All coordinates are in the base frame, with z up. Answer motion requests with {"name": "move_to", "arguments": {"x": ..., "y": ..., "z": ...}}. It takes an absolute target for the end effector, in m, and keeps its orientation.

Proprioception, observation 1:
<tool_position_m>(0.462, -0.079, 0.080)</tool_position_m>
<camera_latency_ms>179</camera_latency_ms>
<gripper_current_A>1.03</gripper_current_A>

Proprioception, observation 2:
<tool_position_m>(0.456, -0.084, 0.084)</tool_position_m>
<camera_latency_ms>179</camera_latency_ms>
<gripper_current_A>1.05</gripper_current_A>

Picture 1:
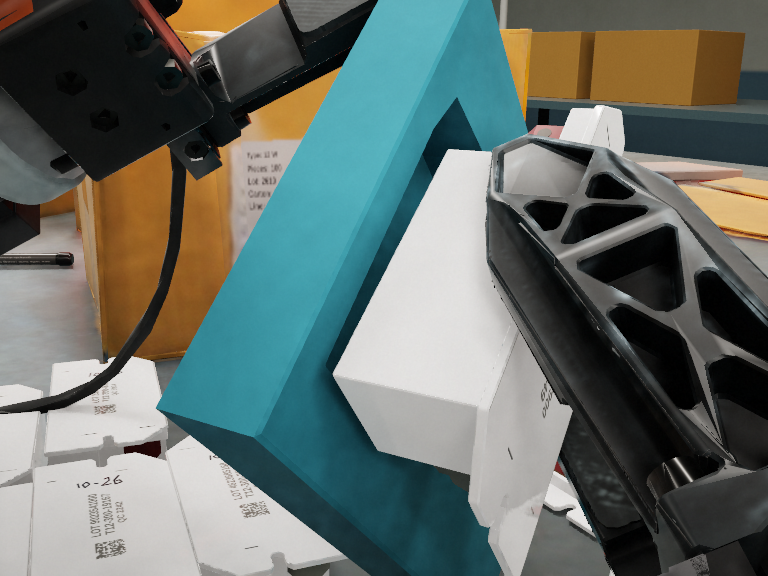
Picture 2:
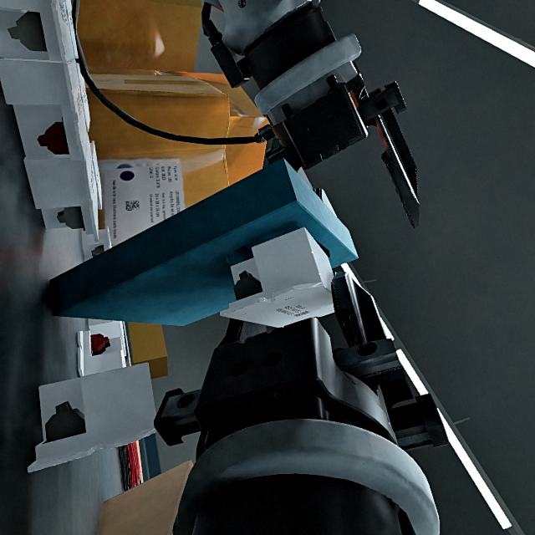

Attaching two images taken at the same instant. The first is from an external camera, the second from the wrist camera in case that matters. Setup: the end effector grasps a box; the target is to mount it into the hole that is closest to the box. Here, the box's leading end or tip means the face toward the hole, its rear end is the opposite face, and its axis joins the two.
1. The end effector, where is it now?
(0.456, -0.084, 0.084)
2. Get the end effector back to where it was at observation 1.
{"name": "move_to", "arguments": {"x": 0.462, "y": -0.079, "z": 0.080}}
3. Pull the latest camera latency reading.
179 ms
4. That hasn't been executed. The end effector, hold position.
{"name": "move_to", "arguments": {"x": 0.456, "y": -0.084, "z": 0.084}}
